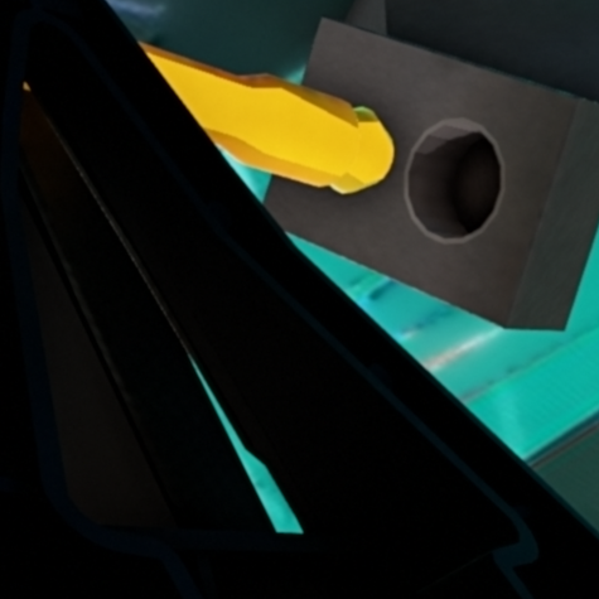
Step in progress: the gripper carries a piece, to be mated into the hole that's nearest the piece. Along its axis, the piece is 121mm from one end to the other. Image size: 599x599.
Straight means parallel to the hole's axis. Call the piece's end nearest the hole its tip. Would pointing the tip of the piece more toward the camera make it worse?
Yes
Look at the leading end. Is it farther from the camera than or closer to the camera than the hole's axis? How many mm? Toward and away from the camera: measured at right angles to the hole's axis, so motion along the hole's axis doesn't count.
5 mm farther
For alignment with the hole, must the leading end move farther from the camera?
no
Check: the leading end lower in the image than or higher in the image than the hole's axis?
higher
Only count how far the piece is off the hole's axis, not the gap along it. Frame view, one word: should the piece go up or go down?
down
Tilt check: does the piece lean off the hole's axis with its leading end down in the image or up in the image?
down
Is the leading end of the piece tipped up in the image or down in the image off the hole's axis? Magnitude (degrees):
5 degrees down
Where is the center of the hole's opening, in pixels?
(453, 180)
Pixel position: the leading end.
(375, 157)
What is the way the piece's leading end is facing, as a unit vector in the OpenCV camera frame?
[0.72, 0.27, 0.64]
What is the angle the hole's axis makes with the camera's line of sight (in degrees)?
30
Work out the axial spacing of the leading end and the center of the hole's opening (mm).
10
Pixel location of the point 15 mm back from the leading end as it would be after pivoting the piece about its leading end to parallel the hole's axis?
(296, 141)
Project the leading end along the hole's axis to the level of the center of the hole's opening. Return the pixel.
(420, 165)
